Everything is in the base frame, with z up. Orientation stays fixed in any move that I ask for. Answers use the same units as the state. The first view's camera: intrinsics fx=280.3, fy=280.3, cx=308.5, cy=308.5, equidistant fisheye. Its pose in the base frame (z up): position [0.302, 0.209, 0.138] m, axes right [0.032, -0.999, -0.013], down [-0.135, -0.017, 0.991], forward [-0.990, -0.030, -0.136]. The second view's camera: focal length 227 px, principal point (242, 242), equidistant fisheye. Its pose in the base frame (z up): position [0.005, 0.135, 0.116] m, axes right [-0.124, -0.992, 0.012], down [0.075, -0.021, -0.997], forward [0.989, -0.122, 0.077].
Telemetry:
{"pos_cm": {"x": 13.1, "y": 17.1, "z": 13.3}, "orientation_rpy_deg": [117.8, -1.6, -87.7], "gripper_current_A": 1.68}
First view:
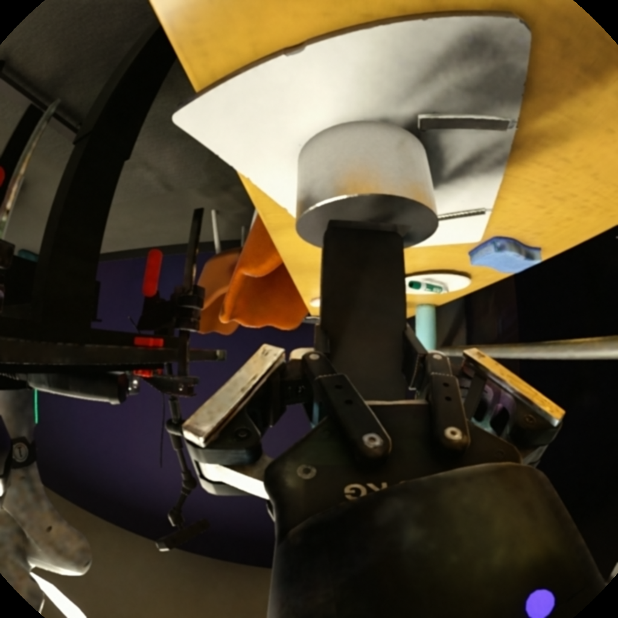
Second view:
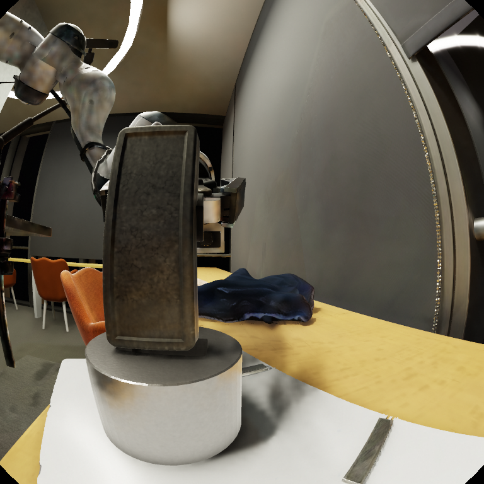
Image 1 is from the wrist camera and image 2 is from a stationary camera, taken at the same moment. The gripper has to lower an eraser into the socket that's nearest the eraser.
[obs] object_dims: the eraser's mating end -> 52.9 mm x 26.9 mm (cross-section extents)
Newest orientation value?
[117.8, -1.6, -87.7]

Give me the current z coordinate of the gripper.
13.3 cm

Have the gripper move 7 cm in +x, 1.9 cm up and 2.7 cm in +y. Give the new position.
{"x": 20.1, "y": 19.8, "z": 15.2}
